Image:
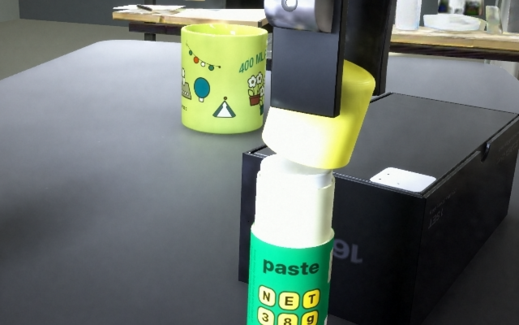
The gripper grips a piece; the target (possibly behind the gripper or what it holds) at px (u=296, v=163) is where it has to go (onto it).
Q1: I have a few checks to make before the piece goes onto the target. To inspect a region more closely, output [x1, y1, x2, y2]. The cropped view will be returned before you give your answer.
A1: [220, 70, 380, 230]
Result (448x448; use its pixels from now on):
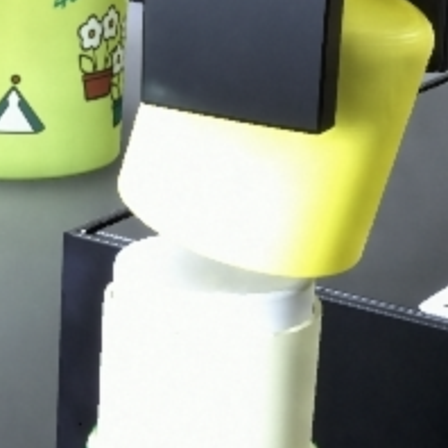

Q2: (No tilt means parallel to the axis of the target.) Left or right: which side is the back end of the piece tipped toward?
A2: Right

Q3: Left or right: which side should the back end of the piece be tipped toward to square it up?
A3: Left

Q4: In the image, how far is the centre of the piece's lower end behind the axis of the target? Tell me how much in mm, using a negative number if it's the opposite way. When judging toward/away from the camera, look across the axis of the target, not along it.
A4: -1

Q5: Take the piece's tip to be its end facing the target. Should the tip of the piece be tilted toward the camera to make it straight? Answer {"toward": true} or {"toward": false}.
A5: {"toward": true}

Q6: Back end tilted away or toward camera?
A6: toward

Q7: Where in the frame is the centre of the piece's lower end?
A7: (239, 215)

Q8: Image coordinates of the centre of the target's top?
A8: (215, 261)

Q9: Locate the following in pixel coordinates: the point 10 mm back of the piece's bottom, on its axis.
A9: (263, 141)

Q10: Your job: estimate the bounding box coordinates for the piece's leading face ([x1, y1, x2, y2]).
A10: [118, 159, 361, 277]

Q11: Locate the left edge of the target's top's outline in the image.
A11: (113, 255)

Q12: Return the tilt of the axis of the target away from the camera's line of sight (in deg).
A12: 71.4

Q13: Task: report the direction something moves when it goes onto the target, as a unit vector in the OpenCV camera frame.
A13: [-0.04, 0.95, 0.32]

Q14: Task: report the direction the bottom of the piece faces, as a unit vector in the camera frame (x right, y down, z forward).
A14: [-0.25, 0.87, 0.41]

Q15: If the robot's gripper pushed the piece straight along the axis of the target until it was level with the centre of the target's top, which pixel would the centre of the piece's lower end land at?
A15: (236, 265)
